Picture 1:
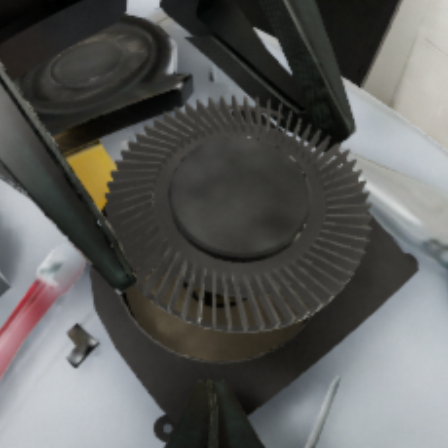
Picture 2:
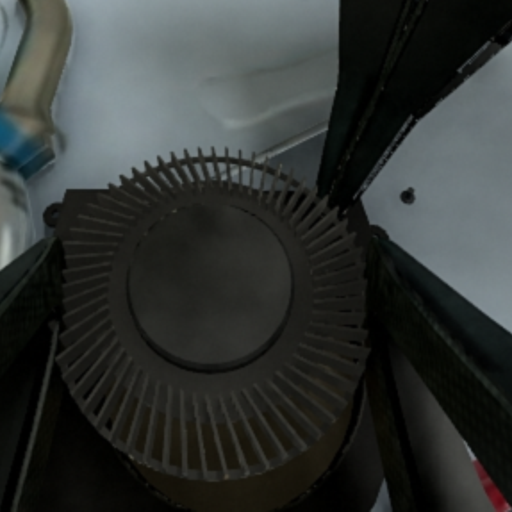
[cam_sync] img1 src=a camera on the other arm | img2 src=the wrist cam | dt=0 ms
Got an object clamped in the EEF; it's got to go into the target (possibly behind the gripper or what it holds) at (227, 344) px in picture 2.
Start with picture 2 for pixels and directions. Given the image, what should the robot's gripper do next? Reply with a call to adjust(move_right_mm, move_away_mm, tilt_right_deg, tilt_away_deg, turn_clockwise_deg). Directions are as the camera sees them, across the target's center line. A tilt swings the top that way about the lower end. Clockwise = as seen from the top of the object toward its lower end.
adjust(2.5, -2.8, -1, -2, 0)
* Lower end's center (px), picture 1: [239, 202]
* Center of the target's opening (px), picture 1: [220, 255]
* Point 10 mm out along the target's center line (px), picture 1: [221, 239]
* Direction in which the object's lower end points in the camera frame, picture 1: [0.06, 0.38, 0.92]
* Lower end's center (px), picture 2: [210, 286]
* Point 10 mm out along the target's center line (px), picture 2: [226, 331]
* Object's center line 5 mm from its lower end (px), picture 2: [209, 275]
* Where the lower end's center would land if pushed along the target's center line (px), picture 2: [215, 332]
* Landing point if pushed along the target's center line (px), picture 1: [234, 257]
